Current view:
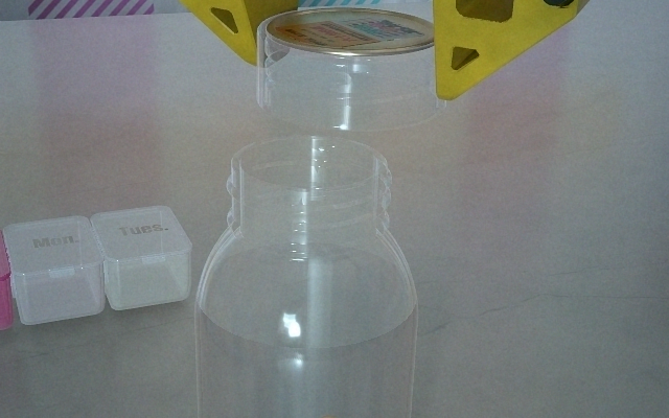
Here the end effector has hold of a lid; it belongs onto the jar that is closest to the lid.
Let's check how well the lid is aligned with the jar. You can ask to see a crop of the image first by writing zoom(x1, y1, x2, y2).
zoom(220, 0, 590, 370)
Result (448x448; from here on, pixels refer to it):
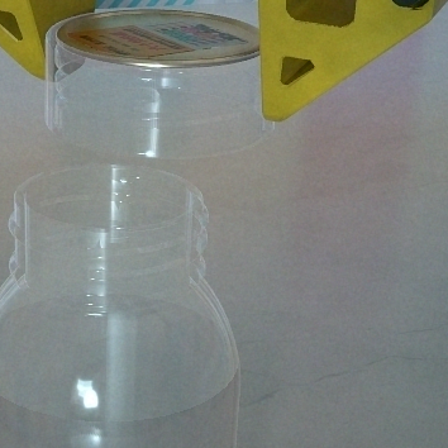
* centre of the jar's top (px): (109, 194)
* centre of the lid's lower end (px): (159, 121)
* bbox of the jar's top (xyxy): [13, 162, 203, 231]
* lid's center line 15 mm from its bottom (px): (162, 34)
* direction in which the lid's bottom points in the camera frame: [-0.03, 0.91, 0.41]
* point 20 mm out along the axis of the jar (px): (111, 84)
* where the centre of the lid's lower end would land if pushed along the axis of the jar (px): (156, 198)
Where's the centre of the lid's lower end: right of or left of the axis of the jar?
right
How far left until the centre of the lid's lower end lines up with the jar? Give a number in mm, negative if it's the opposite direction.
8.3
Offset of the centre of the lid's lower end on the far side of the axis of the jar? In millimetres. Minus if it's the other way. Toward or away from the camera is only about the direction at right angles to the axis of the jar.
-1.4
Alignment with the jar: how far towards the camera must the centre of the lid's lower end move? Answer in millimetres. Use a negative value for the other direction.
-1.4
